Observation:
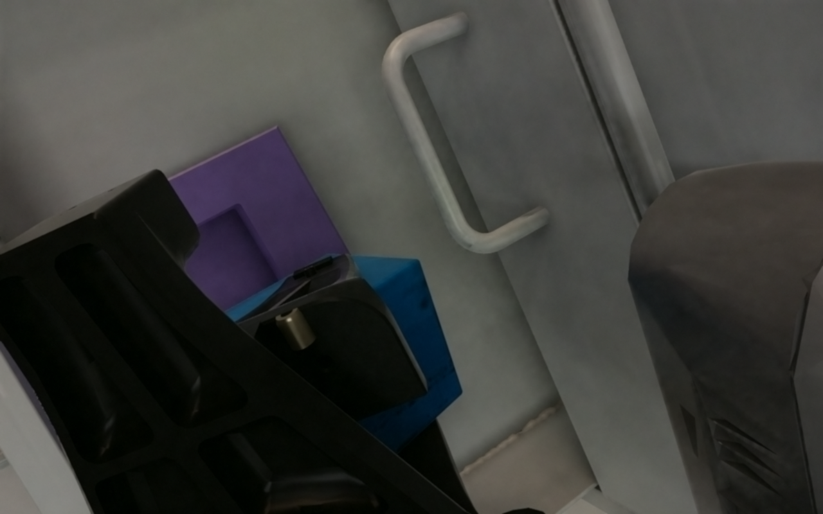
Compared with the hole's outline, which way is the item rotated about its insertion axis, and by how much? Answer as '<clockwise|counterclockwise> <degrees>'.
clockwise 5
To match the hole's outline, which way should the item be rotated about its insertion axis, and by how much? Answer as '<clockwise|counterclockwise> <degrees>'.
counterclockwise 5
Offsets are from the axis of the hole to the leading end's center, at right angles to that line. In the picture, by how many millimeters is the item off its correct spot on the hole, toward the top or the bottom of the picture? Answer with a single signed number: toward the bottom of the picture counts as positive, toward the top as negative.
+15.7 mm
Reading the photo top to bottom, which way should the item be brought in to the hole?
Toward the top
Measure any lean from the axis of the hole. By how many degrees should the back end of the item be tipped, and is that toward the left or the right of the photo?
20°, toward the left.
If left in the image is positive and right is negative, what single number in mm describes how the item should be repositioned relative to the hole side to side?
+27.1 mm
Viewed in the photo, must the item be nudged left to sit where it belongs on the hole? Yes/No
Yes
